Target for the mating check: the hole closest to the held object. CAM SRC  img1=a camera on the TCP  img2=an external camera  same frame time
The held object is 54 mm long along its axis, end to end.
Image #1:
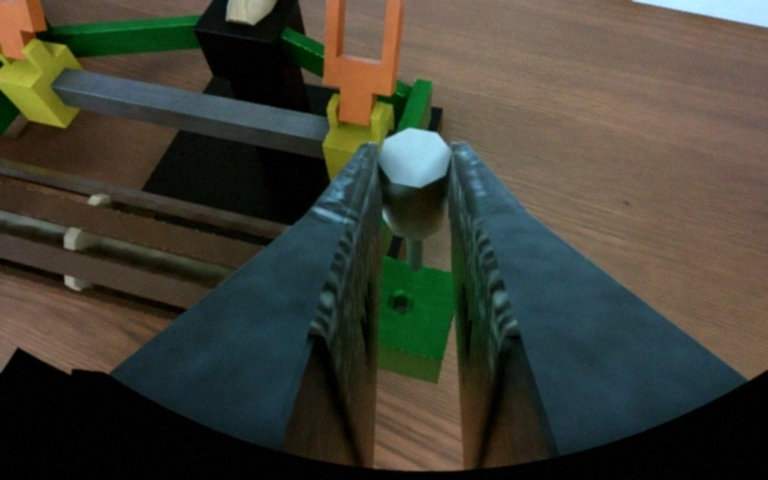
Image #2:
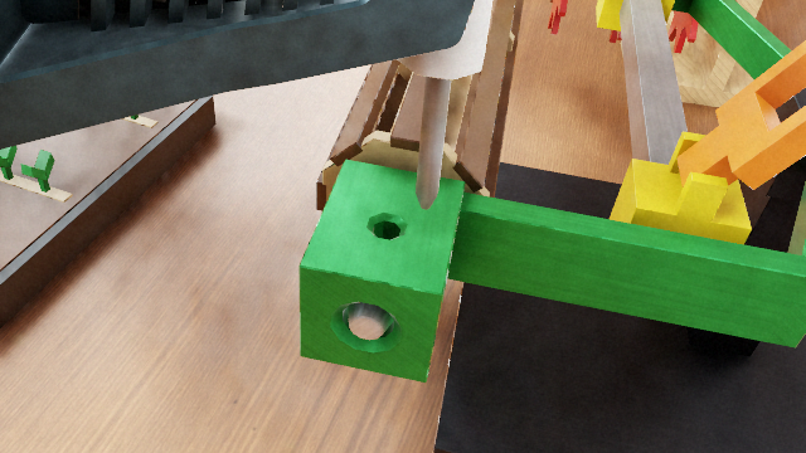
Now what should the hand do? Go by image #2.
Shift the held object 7.1 mm left and 3.4 mm farther from the camera. Then slide it straight in.
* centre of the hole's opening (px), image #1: [400, 302]
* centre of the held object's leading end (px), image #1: [415, 269]
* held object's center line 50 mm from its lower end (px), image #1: [414, 168]
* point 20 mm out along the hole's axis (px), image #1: [399, 273]
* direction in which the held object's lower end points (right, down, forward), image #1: [0.06, 0.47, 0.88]
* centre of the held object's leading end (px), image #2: [425, 207]
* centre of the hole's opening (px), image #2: [387, 226]
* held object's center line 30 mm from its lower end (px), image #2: [439, 69]
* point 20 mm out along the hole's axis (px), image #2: [394, 146]
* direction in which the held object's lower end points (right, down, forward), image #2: [-0.06, 0.75, 0.65]
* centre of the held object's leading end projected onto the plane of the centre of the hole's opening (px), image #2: [420, 241]
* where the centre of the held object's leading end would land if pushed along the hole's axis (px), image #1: [415, 282]
